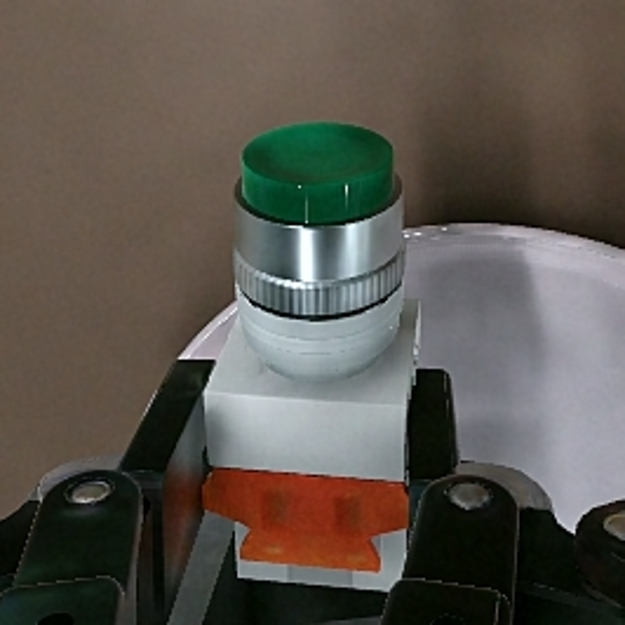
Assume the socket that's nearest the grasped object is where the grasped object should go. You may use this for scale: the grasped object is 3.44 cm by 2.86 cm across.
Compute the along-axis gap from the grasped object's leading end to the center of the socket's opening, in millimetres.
11 mm

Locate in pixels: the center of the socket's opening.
[304, 567]

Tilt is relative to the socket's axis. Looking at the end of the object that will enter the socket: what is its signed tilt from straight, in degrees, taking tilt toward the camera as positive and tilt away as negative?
-11°

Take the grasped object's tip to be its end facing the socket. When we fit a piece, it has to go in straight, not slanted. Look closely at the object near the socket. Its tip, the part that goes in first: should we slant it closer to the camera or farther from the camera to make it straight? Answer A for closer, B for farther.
A

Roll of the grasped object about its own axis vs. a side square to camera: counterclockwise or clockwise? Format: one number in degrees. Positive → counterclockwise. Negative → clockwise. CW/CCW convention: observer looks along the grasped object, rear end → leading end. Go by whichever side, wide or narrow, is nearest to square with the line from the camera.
-11

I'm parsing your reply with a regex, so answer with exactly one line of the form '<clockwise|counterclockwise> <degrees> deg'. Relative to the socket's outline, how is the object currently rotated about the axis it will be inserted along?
clockwise 3 deg

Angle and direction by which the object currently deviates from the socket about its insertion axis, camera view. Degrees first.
3° clockwise

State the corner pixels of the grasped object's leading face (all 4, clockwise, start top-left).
[251, 531], [409, 545], [404, 593], [236, 578]

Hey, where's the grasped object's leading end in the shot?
[325, 561]

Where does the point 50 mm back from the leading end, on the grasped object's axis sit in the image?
[321, 329]

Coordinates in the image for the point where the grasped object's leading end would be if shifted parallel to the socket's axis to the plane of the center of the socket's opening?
[335, 614]

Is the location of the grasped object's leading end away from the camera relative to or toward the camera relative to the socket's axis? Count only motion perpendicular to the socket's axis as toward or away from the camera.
toward

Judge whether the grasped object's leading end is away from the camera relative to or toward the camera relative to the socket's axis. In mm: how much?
toward, 15 mm

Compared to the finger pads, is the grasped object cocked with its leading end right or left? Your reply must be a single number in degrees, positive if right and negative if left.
-1

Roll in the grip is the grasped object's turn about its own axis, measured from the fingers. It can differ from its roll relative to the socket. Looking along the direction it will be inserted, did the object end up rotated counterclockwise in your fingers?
No
